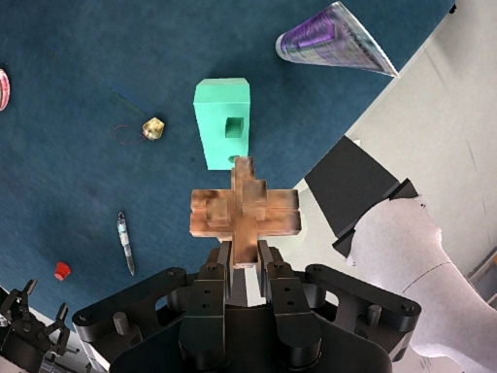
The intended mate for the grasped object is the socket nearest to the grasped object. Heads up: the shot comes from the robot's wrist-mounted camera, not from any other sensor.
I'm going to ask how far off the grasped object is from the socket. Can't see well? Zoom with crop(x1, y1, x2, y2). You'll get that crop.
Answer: crop(130, 60, 370, 300)
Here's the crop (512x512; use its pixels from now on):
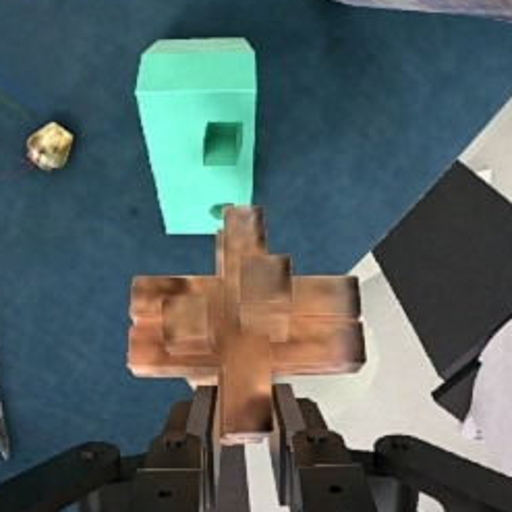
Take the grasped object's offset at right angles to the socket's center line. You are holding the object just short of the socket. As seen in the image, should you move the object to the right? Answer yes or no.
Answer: No
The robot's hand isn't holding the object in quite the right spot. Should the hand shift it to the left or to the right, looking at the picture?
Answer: It should shift it to the left.
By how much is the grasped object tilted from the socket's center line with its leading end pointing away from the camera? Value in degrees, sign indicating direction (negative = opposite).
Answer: 0
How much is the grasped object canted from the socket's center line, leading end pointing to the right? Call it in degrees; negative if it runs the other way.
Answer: 0
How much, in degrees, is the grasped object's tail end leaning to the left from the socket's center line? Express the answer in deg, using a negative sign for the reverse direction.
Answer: 0
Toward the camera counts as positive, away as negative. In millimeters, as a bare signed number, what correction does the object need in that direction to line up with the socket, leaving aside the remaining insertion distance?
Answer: -9.8
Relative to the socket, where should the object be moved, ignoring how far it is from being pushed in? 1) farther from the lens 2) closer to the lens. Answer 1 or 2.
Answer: 1
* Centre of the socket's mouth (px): [222, 144]
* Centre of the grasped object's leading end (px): [239, 226]
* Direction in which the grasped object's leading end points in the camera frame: [-0.02, -0.90, 0.44]
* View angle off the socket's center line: 50°
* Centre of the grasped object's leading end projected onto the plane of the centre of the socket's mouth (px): [238, 129]
